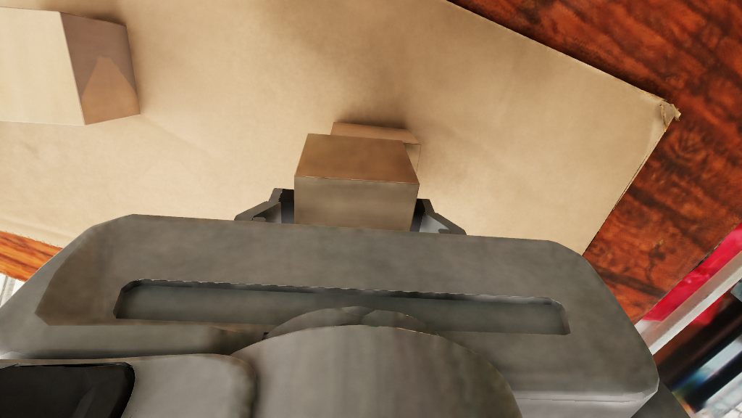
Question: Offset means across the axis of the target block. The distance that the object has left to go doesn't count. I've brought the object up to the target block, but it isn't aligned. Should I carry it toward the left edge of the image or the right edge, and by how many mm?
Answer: The right edge, 12.6 mm
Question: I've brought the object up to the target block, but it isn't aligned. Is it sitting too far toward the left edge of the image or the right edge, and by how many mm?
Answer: The left edge, 12.6 mm
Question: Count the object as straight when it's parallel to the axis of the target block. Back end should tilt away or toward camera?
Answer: toward
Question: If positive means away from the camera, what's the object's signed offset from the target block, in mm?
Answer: -5.5 mm
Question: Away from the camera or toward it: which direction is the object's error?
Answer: Toward the camera.
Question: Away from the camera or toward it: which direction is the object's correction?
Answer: Away from the camera.
